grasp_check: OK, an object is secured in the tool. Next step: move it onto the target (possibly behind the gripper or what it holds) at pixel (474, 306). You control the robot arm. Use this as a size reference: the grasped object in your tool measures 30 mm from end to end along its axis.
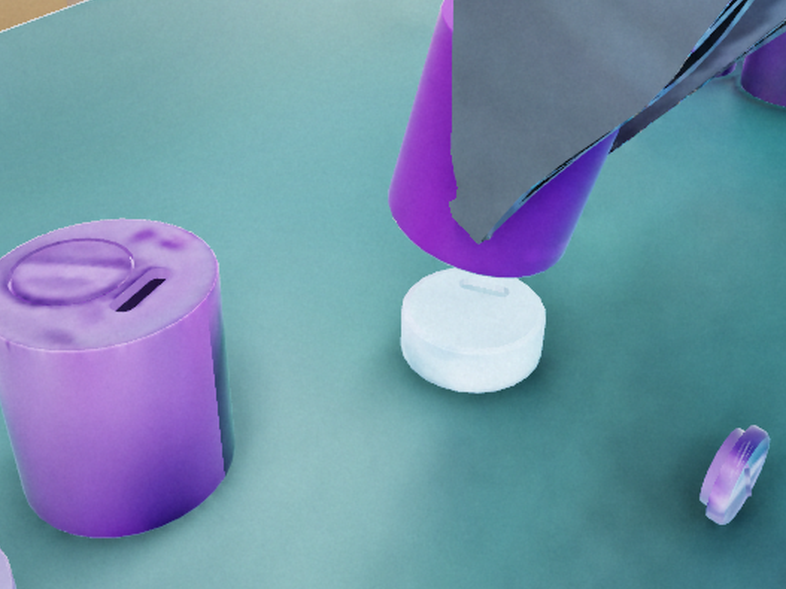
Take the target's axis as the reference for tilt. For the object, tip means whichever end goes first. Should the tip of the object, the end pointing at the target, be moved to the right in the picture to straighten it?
Yes

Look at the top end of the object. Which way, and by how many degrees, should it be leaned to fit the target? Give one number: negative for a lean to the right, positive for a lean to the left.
+12.6°

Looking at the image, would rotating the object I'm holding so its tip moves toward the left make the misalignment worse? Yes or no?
Yes

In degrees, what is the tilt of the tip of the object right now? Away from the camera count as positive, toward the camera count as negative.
+4.3°

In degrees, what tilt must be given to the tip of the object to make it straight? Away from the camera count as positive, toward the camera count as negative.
-4.3°

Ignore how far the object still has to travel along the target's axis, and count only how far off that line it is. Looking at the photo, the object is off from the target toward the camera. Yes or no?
Yes

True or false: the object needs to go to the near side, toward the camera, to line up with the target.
False

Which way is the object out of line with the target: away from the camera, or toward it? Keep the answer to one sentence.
It is out of line toward the camera.
